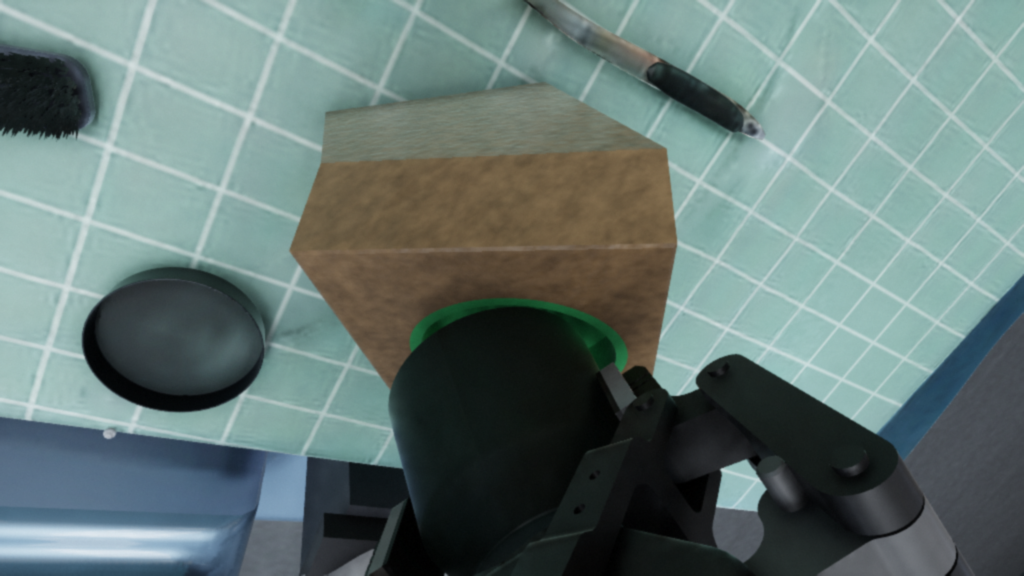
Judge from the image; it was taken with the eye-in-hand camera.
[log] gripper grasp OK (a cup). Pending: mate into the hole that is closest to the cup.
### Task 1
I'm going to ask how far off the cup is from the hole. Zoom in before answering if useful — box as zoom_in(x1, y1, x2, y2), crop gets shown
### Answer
zoom_in(230, 96, 710, 576)
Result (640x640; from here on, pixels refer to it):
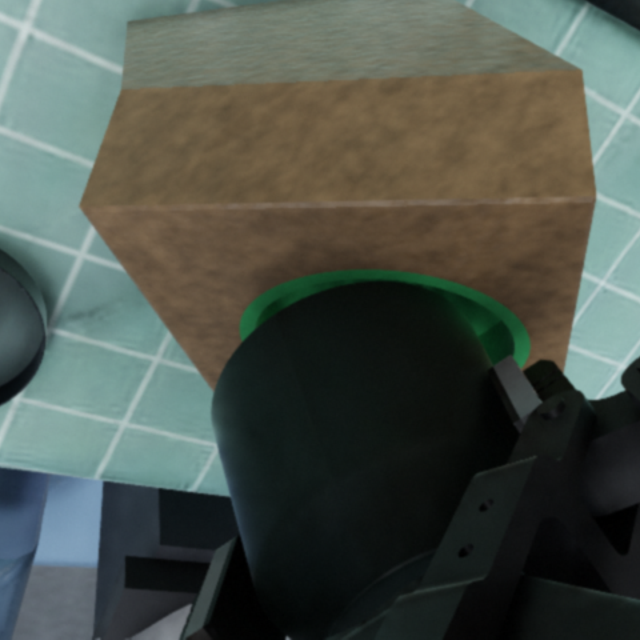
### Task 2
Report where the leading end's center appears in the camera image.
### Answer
x=352, y=395
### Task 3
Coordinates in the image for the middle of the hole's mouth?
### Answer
x=383, y=347
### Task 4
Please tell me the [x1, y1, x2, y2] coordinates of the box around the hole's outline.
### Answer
[254, 278, 514, 399]
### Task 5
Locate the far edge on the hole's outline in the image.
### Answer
x=377, y=398
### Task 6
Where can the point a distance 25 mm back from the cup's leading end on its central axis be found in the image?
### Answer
x=378, y=464
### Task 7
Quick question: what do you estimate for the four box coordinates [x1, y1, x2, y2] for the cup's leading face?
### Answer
[211, 280, 480, 491]
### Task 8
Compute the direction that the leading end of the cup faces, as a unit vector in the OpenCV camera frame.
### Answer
[-0.29, -0.54, 0.79]
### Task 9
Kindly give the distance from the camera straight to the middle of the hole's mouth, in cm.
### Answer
23.0 cm
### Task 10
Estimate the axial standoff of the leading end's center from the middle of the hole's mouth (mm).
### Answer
20.2
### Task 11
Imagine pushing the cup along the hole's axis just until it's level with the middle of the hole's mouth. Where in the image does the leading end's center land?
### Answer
x=358, y=330
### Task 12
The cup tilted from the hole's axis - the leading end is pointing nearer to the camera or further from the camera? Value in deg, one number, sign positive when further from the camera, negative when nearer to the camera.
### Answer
24
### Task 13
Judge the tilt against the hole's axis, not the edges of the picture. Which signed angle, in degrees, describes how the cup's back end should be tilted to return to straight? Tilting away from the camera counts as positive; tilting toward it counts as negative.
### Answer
+24°
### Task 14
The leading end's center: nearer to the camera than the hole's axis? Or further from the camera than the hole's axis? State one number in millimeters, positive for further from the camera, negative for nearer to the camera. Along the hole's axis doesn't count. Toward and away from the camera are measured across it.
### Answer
-9.4
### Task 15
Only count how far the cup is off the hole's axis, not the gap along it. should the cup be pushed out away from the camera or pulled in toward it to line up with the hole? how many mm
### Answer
pushed out away from the camera, 9.4 mm
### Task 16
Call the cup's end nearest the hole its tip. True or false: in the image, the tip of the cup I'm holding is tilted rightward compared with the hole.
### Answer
False
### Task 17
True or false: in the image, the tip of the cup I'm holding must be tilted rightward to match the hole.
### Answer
True
